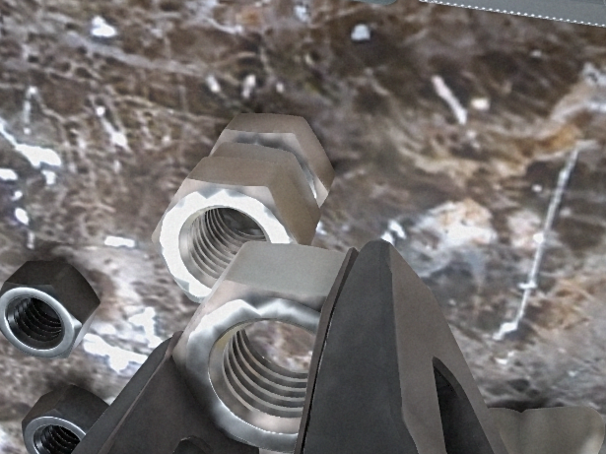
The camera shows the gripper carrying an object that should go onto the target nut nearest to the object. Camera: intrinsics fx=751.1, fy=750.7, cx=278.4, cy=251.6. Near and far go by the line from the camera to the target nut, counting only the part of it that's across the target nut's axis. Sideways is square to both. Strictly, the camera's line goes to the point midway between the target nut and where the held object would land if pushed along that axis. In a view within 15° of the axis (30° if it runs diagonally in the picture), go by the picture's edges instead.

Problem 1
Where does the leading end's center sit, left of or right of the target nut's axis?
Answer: right

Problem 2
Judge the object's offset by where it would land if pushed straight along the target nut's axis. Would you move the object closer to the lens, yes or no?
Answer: No
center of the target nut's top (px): x=224, y=250
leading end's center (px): x=297, y=321
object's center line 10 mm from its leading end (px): x=280, y=366
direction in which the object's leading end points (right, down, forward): [0.22, -0.46, 0.86]
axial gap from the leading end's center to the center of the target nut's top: 24 mm
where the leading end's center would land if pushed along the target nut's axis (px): x=325, y=240
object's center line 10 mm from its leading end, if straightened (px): x=281, y=366
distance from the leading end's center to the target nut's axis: 17 mm
